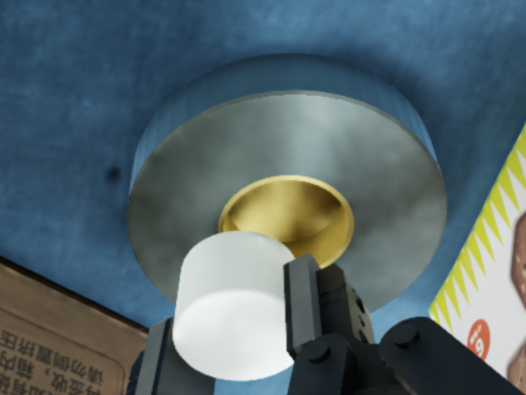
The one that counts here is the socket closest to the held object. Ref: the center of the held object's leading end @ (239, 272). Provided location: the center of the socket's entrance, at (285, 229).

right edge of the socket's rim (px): (348, 226)
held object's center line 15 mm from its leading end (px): (240, 314)
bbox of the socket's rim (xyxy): [223, 180, 348, 274]
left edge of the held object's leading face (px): (181, 275)
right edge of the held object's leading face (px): (298, 269)
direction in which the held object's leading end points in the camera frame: [0.00, -0.68, 0.74]
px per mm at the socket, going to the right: 3.6
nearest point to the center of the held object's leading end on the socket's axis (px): (288, 264)
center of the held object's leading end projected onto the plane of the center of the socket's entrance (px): (238, 238)
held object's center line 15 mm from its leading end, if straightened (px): (240, 314)

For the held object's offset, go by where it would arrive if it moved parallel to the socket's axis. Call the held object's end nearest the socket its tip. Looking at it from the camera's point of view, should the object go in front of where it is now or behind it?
front

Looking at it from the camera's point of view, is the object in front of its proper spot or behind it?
behind

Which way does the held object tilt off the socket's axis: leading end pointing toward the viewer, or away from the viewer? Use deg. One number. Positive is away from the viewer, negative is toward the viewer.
-0.7

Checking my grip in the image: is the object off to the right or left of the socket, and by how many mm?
Left, 13 mm

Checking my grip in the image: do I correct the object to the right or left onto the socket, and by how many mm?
Right, 13 mm
